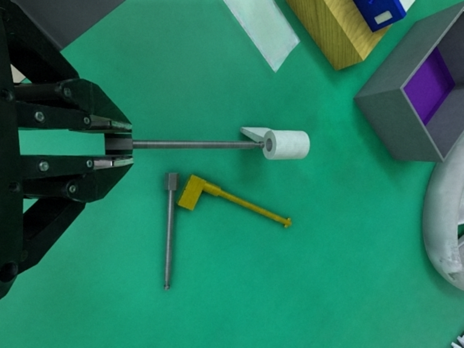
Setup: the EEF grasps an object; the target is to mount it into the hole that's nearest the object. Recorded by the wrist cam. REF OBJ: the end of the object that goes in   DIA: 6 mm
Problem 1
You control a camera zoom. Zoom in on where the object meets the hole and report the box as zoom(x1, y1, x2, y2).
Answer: zoom(210, 110, 310, 210)
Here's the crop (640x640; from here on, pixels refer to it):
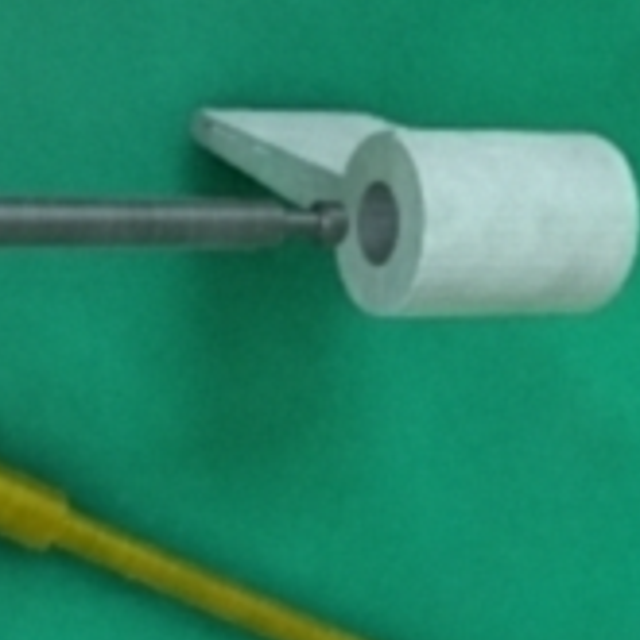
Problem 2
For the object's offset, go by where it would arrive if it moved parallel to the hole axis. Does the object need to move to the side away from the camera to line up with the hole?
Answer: Yes
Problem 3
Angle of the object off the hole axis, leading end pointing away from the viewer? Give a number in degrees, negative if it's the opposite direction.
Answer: 5
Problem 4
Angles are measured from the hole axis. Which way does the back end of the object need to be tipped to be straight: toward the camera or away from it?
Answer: The back end needs to be tipped away from the camera.
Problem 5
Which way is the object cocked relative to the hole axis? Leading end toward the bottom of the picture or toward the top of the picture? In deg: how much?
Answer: 0°
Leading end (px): (340, 223)
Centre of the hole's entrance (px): (377, 223)
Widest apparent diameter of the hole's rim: 86 px
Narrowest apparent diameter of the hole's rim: 42 px
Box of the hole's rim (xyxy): [356, 180, 399, 266]
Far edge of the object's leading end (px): (327, 223)
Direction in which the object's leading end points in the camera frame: [0.89, -0.05, 0.45]
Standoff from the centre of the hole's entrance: 6.3 mm
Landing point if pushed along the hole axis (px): (384, 223)
